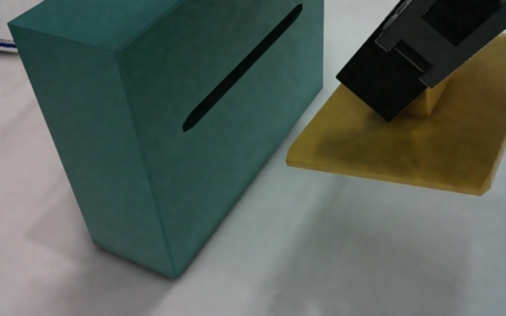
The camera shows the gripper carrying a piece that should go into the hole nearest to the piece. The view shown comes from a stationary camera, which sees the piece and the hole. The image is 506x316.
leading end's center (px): (340, 90)
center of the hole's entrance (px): (250, 59)
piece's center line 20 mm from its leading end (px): (408, 94)
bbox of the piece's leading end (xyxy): [281, 29, 384, 169]
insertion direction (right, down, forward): [-0.87, -0.28, 0.40]
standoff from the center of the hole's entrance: 27.0 mm
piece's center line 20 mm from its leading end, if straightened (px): (408, 106)
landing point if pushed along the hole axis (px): (257, 70)
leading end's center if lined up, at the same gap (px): (335, 79)

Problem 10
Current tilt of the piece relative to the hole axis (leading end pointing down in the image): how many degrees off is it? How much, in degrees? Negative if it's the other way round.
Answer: 9

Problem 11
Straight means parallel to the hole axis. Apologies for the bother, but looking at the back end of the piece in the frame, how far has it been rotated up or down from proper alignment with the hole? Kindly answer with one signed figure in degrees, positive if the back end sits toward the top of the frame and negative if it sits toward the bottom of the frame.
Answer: +9°

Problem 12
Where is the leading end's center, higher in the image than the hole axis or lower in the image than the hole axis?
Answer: lower

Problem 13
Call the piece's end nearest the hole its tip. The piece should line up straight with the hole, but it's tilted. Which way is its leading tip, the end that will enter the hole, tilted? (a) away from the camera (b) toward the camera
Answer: a

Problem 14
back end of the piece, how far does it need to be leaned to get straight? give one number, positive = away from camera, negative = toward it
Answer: +8°

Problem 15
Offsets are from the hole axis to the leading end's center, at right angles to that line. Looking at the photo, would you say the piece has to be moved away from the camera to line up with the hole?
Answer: No

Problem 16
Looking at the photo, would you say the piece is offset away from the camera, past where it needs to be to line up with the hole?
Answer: Yes
